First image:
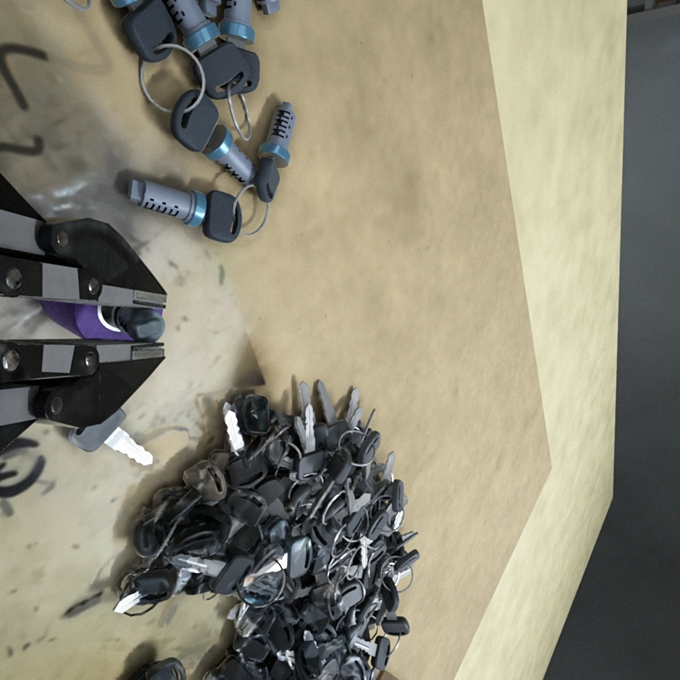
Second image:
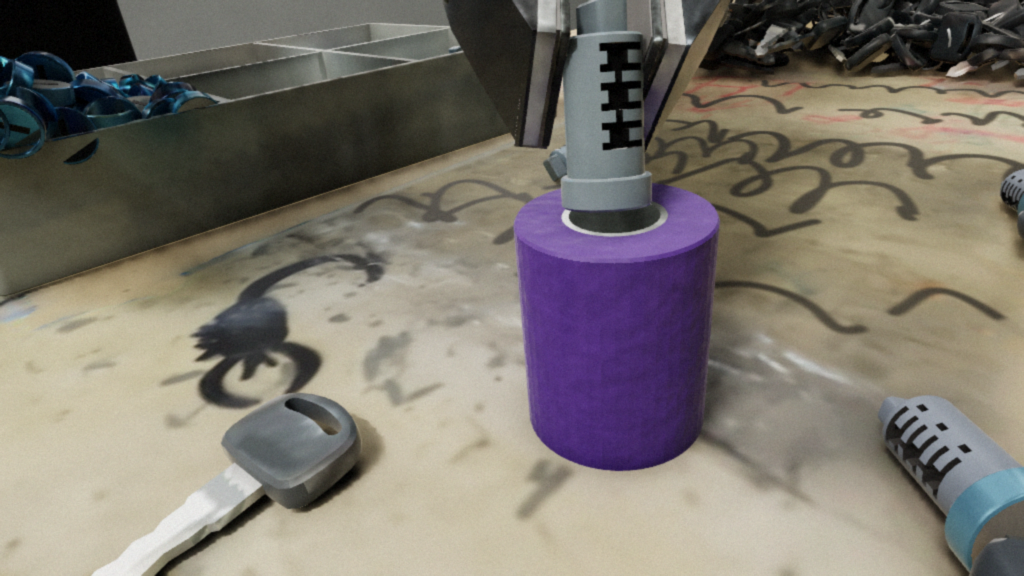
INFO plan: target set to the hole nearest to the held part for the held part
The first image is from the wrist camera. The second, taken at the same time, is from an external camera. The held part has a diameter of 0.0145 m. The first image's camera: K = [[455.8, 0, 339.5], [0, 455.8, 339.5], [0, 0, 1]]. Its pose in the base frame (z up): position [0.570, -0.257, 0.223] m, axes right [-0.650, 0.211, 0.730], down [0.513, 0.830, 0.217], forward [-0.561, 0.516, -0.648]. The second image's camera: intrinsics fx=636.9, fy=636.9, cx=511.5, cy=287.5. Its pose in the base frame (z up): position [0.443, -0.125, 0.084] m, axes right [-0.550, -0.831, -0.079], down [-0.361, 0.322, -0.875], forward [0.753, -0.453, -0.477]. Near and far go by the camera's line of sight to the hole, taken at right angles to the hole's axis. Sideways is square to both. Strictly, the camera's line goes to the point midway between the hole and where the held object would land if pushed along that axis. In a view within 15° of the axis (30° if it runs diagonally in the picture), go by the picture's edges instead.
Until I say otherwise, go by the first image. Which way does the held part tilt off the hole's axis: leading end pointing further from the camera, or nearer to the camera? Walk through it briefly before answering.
If it were straight, the held part would be seen about 26° from end-on
It's seen about 14° from end-on
Its rear end leans 26 - 14 = 12° nearer to the camera, so its leading end points further from the camera
Final answer: further

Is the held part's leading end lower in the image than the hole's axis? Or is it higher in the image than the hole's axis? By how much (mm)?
0.6 mm lower

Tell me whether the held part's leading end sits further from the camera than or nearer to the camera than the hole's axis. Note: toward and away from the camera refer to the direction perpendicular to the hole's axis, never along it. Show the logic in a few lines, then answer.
The first image: leading end at (131, 315), hole at (121, 309)
The second image: leading end at (606, 205), hole at (614, 214)
Let g be the gap along the axis, d the offset away from the first image's camera, and s the offset downward in the first image
s ≈ 0.6 mm
In the first image it looks 4.2 mm out along the axis: 0.41 g + 0.91 d = 4.2
In the second image it looks 1.5 mm out along the axis: 0.92 g - 0.38 d + 0.07 s = 1.5
Solving: g = 2.9 mm, d = 3.3 mm
Final answer: further
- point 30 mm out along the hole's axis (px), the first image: (157, 324)
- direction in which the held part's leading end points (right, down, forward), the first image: [-0.57, -0.20, 0.80]
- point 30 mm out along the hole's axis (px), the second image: (613, 25)
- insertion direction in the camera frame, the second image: [0.08, 0.88, 0.48]
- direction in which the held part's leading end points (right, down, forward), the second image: [0.07, 0.96, 0.27]
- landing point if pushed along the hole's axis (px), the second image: (606, 222)
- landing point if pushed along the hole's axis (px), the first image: (128, 313)

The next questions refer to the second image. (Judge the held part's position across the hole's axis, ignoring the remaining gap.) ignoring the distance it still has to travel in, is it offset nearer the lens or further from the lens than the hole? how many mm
nearer the lens, 3.1 mm

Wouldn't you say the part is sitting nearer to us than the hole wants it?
Yes

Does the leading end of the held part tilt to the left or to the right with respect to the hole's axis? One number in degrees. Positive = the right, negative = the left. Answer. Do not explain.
1
